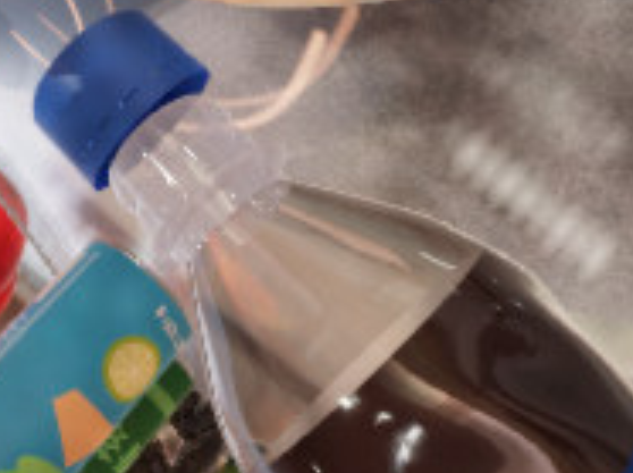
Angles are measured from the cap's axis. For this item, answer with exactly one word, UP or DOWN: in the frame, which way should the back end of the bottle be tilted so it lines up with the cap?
UP
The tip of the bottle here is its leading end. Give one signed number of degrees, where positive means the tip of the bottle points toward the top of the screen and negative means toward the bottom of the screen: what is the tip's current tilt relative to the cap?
3
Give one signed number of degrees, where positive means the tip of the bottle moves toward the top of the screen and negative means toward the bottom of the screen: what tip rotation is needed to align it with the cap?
-3
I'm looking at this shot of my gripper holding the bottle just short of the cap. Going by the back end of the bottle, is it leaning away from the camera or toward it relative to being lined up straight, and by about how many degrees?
Toward the camera, 14°
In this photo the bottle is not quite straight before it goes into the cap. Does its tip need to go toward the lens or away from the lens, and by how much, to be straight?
Toward the lens, 14°
